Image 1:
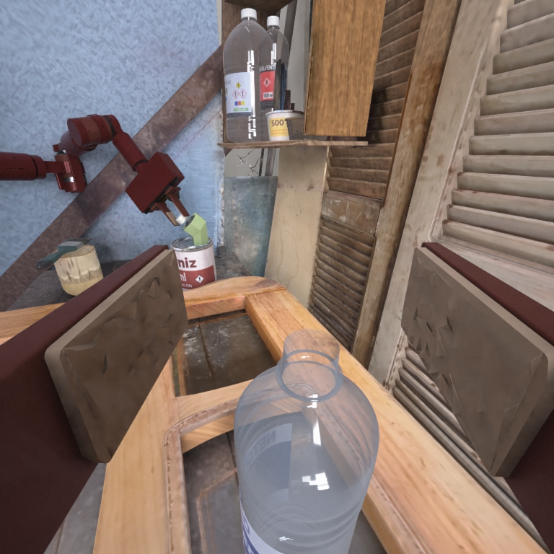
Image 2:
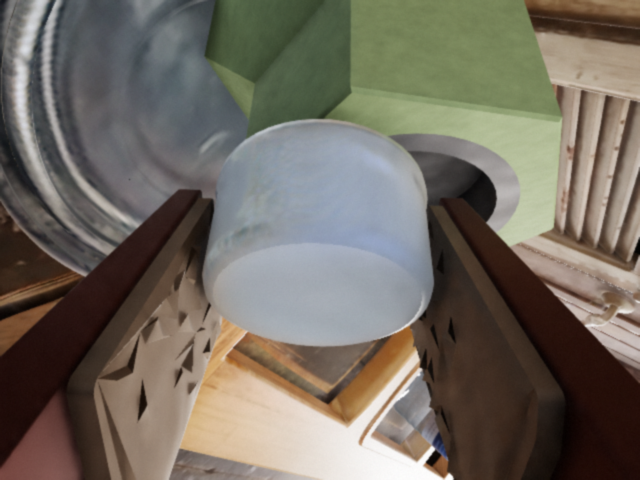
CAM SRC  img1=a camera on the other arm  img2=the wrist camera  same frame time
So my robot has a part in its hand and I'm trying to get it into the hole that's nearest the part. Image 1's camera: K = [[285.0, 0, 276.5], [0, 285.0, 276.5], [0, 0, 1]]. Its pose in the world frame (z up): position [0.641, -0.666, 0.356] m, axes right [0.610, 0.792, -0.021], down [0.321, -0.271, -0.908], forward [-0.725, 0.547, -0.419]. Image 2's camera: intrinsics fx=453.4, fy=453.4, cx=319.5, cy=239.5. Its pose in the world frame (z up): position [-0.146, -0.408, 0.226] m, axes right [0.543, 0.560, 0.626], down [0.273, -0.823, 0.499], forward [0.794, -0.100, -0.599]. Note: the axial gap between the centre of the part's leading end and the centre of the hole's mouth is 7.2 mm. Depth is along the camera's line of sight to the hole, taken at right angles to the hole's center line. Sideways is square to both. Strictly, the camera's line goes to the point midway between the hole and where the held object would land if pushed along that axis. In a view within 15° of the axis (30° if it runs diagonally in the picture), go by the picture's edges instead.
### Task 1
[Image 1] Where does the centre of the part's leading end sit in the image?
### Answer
x=184, y=220
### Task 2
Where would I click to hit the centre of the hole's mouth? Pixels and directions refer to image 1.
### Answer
x=189, y=221
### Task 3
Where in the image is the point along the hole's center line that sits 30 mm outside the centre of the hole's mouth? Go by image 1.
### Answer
x=179, y=213
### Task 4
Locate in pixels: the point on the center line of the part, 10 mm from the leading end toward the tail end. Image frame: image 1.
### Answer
x=181, y=218
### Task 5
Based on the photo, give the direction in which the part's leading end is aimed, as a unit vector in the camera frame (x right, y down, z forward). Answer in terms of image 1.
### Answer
[0.67, 0.59, 0.45]
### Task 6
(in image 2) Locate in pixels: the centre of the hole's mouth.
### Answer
x=401, y=212
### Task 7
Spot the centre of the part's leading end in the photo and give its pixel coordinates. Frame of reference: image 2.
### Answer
x=321, y=202
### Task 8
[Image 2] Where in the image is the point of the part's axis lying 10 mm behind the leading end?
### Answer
x=319, y=256
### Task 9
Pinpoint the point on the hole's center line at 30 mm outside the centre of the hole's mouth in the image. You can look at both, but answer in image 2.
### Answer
x=413, y=378
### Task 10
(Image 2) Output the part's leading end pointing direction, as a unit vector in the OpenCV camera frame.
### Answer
[0.03, -0.80, 0.60]
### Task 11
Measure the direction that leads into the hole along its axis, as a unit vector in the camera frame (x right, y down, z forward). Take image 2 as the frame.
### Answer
[0.04, -0.86, 0.51]
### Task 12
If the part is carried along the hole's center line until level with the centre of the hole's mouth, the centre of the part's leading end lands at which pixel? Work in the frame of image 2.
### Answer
x=322, y=165
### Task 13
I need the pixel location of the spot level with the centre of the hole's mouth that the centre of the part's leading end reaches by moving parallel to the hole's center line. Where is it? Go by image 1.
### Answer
x=187, y=222
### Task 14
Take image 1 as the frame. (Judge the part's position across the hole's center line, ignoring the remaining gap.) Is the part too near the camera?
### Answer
No
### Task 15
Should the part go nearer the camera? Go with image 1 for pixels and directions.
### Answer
Yes
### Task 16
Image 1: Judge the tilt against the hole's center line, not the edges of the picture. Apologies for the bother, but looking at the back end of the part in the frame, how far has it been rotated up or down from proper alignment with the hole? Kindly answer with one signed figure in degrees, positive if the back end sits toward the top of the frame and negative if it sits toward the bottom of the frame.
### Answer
+3°
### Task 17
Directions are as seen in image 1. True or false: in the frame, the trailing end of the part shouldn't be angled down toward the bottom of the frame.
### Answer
False
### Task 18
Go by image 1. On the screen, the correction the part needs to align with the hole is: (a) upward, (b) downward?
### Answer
(a) upward
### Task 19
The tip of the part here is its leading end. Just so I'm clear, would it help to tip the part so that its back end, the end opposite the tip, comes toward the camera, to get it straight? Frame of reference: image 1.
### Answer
Yes
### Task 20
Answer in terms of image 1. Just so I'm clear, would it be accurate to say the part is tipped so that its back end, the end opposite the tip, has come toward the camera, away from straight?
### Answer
No
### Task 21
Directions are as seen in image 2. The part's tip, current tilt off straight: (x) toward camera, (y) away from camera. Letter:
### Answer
y
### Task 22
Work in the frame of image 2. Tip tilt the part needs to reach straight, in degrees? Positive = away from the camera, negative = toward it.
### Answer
-6°
